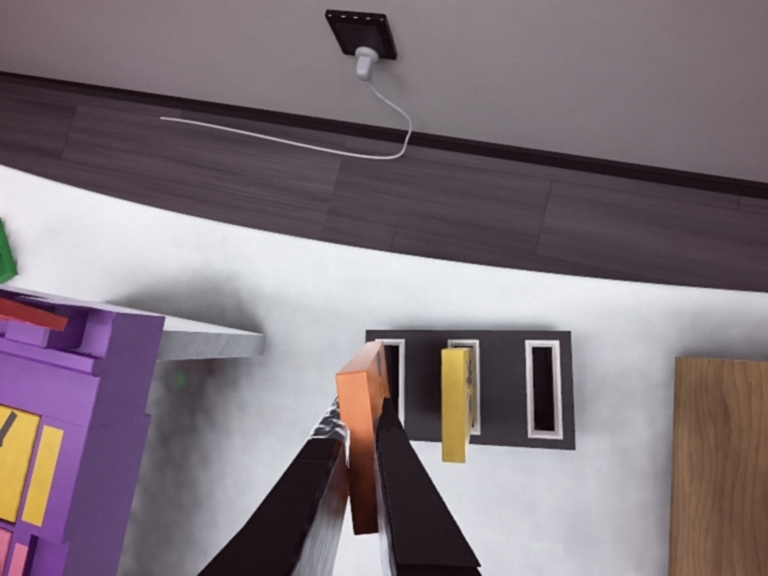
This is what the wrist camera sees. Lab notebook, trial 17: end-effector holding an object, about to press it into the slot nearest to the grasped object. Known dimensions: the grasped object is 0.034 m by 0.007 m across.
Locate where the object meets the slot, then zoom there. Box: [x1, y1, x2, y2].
[190, 240, 470, 520]
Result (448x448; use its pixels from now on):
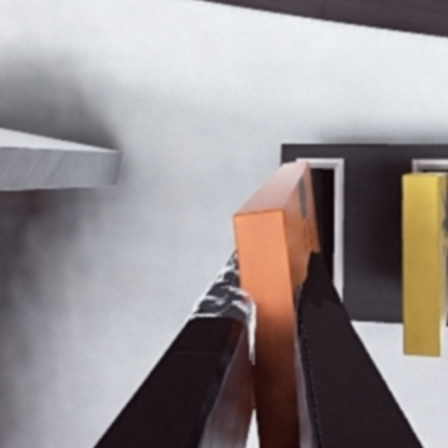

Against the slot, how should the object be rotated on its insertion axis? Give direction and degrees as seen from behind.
Clockwise 7°

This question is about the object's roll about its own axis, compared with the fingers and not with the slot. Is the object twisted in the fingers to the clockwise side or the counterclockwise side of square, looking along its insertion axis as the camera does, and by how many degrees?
the counterclockwise side, 8 degrees

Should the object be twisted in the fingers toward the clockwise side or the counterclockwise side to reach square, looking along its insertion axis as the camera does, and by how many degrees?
the clockwise side, 8 degrees

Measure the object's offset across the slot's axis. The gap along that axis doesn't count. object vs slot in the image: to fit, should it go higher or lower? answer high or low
low

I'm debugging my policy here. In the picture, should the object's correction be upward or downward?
Downward

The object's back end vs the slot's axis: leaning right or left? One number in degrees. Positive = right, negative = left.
11

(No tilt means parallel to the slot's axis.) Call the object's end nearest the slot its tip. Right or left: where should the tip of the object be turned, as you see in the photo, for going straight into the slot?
right

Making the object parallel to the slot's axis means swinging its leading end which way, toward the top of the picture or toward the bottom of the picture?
Down

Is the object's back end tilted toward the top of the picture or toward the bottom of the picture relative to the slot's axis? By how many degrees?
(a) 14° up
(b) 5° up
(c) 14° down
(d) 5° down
d

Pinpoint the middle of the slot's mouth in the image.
(319, 230)

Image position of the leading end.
(303, 227)

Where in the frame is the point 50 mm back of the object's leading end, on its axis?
(291, 269)

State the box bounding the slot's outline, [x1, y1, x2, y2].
[300, 164, 337, 298]

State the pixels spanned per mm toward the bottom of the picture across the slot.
3.5

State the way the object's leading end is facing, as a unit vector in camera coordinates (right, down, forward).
[0.03, 0.05, 1.00]

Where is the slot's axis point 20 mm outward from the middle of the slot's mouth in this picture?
(303, 236)

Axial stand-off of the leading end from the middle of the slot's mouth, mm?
Hard to tell when looking along the axis: roughly 6 to 29 mm. A side view would settle it.

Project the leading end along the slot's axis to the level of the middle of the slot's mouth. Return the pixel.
(321, 221)
